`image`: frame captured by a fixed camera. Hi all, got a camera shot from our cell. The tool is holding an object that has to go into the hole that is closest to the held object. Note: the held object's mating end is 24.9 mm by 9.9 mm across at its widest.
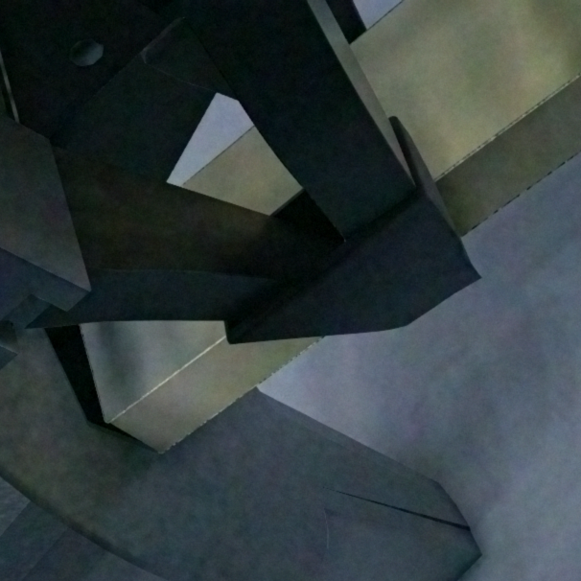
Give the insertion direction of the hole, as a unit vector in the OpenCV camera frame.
[-0.62, 0.69, 0.38]
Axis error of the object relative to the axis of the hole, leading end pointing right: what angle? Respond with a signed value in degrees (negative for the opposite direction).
-11
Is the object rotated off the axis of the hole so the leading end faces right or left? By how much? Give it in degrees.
left, 11 degrees
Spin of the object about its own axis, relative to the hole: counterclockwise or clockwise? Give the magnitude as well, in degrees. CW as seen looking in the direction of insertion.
clockwise, 1 degree
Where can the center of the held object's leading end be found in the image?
[111, 366]
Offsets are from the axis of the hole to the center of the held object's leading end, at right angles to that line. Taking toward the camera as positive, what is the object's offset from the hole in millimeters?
2 mm
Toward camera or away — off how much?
2 mm toward the camera.
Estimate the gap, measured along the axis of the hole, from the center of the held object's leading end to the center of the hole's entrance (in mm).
3 mm
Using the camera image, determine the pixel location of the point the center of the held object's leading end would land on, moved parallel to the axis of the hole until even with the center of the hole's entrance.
[97, 382]
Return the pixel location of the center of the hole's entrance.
[89, 364]
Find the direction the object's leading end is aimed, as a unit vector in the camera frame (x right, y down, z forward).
[-0.75, 0.54, 0.38]
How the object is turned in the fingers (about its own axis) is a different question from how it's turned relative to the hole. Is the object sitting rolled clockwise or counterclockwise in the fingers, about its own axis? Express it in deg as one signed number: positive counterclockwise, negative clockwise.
-2
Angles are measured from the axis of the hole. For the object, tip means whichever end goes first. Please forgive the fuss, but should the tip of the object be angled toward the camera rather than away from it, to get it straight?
Yes
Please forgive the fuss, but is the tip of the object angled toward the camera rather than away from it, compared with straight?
No
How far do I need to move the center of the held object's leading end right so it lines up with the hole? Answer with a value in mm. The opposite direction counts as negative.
-2
